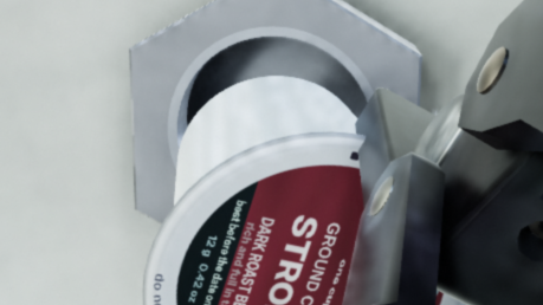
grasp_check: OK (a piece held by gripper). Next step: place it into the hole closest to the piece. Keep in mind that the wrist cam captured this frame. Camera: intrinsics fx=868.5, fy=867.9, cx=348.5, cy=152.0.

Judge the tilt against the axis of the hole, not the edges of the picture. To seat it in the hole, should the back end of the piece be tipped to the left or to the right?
left
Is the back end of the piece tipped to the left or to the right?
right
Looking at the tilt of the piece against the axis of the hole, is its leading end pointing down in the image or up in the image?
up
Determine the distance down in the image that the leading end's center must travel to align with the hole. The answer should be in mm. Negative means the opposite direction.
-3.7
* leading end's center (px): [271, 161]
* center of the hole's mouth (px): [275, 134]
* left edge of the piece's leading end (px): [177, 170]
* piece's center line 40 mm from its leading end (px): [311, 272]
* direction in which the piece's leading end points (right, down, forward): [-0.23, -0.42, 0.88]
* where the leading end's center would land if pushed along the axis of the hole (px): [274, 152]
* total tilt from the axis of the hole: 16 degrees
